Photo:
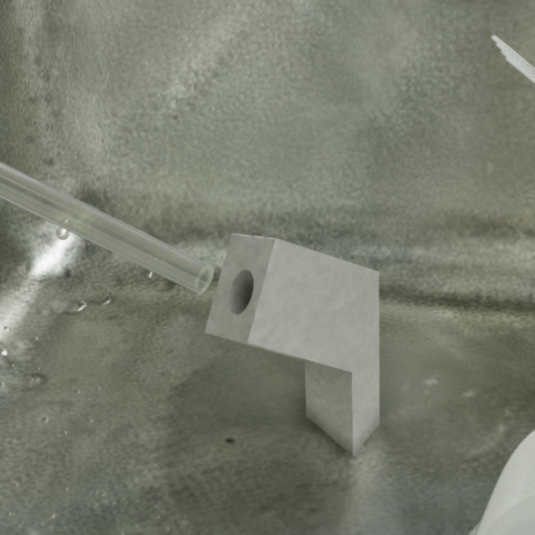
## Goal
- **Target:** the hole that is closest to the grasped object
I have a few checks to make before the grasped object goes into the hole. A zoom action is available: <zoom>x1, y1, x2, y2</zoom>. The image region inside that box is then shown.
<zoom>110, 180, 320, 390</zoom>
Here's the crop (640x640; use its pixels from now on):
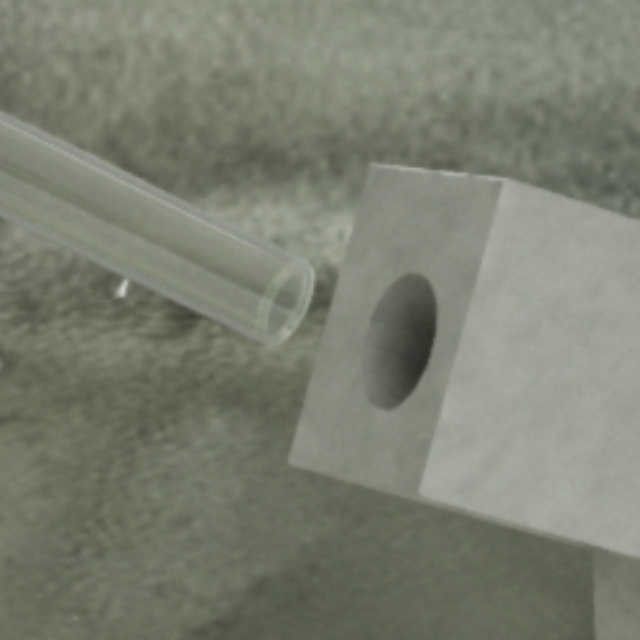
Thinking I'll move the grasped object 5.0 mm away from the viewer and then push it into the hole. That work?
No. Swing the grasped object's rear end 8 degrees toward the bottom of the picture and 3 degrees toward the viewer, pivoting on its leading end. Then make that move, and slide it straight in.
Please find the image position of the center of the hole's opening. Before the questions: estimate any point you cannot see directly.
(398, 341)
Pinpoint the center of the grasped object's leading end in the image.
(289, 304)
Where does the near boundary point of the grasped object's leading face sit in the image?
(308, 310)
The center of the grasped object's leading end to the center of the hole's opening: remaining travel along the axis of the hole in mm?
16.8 mm
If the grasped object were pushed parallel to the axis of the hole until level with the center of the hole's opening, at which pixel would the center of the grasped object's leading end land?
(420, 344)
